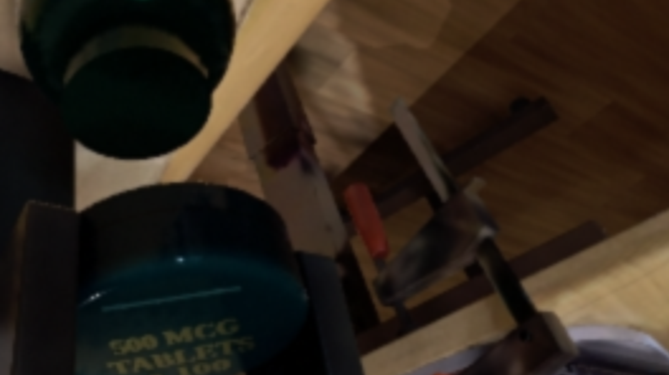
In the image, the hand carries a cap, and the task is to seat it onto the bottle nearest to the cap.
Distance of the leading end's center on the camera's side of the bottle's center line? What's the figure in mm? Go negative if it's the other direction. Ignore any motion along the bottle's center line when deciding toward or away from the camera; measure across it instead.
-2.0

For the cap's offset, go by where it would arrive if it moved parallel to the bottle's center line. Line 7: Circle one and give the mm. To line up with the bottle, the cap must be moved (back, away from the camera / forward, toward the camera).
Forward, toward the camera, 2.0 mm
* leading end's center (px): (169, 259)
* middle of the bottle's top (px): (138, 108)
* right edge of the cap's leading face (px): (287, 243)
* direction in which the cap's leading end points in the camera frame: [-0.14, -0.72, 0.68]
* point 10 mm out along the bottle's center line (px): (141, 144)

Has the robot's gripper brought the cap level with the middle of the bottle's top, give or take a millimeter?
no
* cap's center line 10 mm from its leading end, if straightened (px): (176, 315)
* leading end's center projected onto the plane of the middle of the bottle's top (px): (150, 114)
